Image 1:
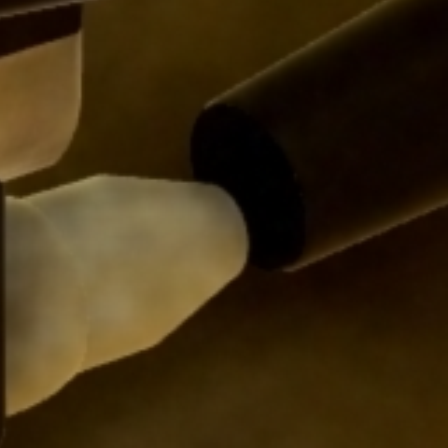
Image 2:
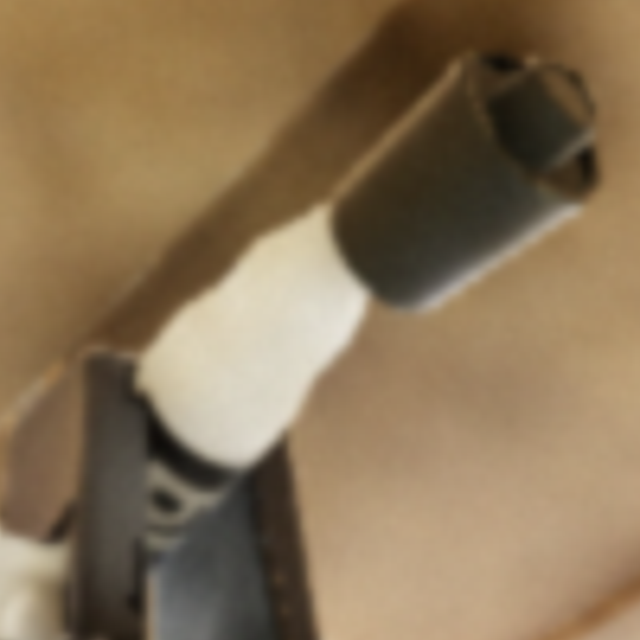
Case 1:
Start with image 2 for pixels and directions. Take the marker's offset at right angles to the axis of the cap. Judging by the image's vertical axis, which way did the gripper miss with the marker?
Up
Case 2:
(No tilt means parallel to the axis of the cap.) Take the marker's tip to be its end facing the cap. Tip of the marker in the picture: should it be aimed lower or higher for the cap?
lower
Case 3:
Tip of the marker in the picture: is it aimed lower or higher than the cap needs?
higher
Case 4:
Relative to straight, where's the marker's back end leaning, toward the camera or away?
It's leaning toward the camera.
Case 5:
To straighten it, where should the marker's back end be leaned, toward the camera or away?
It should be leaned away from the camera.
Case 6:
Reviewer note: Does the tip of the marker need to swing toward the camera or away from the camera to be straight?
The tip needs to swing 7.0° toward the camera.
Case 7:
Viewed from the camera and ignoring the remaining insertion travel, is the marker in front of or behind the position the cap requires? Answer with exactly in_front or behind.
behind
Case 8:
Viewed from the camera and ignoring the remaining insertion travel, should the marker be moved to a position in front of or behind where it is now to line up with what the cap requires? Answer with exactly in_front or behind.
in_front
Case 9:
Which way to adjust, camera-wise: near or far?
Near.
